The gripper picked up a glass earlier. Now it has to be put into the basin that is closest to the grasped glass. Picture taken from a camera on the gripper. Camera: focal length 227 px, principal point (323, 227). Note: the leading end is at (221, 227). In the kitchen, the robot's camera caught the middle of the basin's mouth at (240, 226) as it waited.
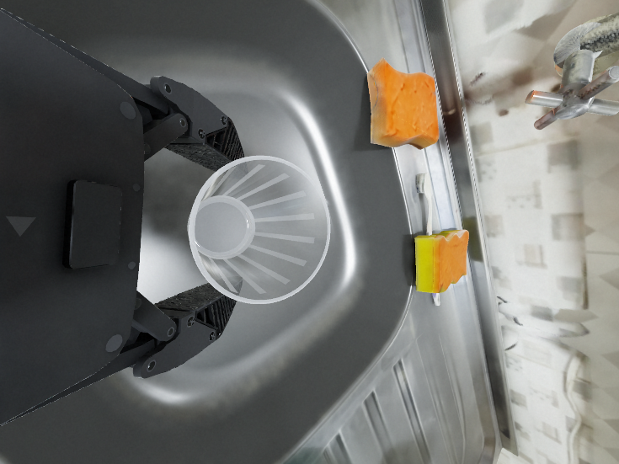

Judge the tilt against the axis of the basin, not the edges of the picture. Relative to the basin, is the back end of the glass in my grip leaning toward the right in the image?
Yes
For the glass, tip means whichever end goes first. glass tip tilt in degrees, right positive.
-2
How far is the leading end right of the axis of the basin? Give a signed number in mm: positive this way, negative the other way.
-23.5
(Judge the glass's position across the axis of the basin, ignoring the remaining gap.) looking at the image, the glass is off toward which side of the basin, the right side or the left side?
the left side
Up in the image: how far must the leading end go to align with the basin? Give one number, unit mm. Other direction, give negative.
0.6
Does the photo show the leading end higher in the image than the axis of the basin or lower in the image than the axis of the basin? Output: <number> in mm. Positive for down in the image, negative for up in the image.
0.6
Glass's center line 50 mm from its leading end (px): (235, 228)
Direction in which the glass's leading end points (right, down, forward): [-0.61, -0.01, 0.80]
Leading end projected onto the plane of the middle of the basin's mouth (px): (219, 227)
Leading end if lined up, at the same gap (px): (243, 226)
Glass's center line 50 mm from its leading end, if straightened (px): (233, 228)
